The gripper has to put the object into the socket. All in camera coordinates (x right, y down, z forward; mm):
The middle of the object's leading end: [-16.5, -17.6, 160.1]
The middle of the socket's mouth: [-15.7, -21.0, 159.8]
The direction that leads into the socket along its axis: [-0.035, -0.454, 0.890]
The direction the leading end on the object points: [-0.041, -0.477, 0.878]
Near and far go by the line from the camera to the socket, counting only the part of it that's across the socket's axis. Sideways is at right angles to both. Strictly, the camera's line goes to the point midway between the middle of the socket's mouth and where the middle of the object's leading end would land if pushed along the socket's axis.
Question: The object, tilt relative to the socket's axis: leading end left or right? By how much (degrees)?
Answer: left, 0.6°

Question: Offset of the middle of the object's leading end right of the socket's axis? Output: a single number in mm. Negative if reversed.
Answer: -0.3

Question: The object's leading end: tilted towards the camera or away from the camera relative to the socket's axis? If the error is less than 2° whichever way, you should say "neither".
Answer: neither

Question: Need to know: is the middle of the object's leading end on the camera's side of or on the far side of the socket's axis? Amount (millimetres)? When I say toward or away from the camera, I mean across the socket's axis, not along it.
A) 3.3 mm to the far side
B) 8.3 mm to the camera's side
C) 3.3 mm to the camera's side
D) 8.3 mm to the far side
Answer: A
